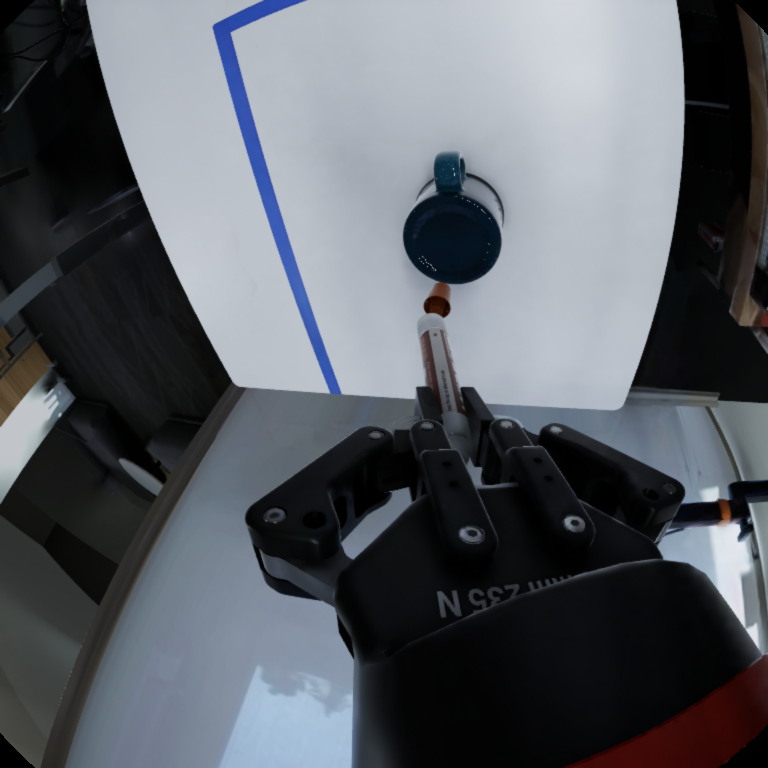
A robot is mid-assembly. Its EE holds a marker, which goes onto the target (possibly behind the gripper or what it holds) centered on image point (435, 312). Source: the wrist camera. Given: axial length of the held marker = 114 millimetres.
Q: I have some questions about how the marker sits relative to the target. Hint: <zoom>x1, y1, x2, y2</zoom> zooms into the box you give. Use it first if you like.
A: <zoom>380, 270, 480, 370</zoom>
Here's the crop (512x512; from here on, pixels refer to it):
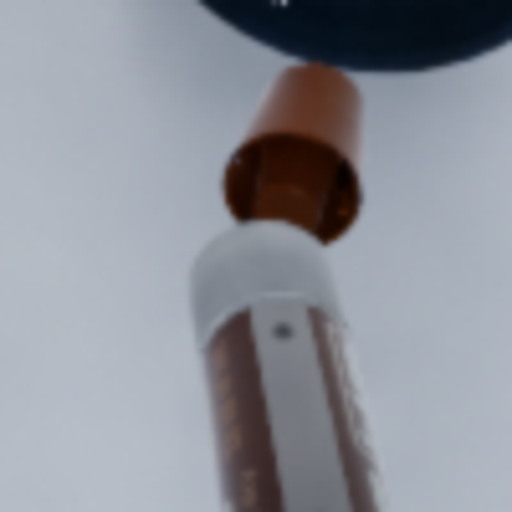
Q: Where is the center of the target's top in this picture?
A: (285, 215)
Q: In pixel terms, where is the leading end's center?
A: (261, 282)
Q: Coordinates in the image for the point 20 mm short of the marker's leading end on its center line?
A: (280, 380)
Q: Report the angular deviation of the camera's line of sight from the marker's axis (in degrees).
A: 34
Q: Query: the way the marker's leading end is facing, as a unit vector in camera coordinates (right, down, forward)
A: [0.00, -0.67, 0.74]
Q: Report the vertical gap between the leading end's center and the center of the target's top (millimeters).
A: 20.0
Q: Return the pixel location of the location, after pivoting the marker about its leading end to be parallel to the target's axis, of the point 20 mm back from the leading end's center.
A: (233, 384)
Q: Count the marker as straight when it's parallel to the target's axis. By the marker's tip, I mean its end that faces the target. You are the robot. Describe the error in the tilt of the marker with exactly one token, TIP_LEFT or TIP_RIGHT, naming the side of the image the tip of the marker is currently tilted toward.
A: TIP_LEFT
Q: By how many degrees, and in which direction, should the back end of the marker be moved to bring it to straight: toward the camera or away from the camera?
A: 6°, away from the camera
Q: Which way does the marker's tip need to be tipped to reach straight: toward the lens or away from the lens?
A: Toward the lens, by 6°.
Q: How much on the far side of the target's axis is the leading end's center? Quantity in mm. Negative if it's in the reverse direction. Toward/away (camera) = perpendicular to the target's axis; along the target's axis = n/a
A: -3.0
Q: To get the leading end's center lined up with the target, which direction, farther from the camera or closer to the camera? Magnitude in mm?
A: 3.0 mm farther
